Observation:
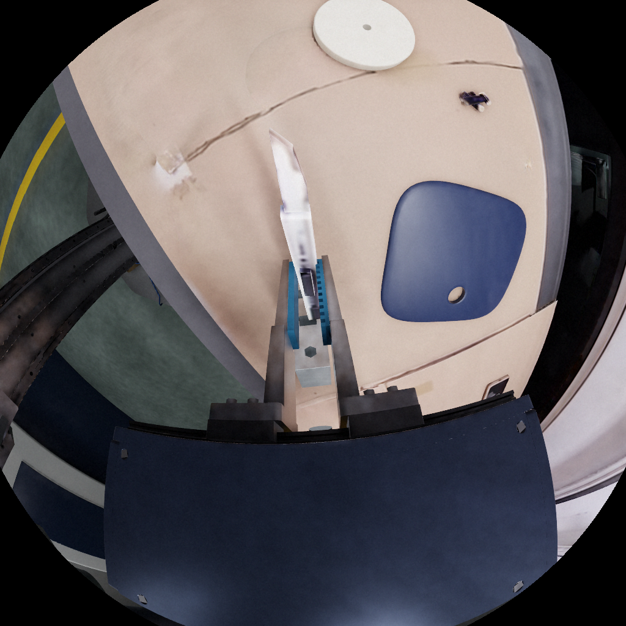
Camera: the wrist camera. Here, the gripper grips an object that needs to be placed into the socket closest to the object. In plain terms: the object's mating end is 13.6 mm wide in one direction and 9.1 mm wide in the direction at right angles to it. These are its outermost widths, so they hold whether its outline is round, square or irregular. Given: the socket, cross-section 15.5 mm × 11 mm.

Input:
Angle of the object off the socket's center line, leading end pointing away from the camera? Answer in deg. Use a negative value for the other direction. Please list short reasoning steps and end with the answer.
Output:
If it were straight, the object would be seen about 36° from end-on
It's seen about 21° from end-on
Its back end leans 36 - 21 = 15° nearer to the camera, so its leading end points further from the camera
Final answer: 15
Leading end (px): (316, 315)
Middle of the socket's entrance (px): (307, 320)
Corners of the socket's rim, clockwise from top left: (298, 316), (315, 314), (316, 324), (299, 326)
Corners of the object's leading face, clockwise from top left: (308, 311), (323, 309), (324, 319), (308, 320)
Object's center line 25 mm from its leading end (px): (314, 303)
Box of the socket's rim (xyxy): [298, 314, 316, 326]
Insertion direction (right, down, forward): [0.09, 0.58, 0.81]
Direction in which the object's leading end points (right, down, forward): [0.07, 0.37, 0.93]
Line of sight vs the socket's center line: 35 degrees
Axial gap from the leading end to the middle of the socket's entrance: 5.7 mm
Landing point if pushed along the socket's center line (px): (316, 318)
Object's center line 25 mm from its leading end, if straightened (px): (313, 296)
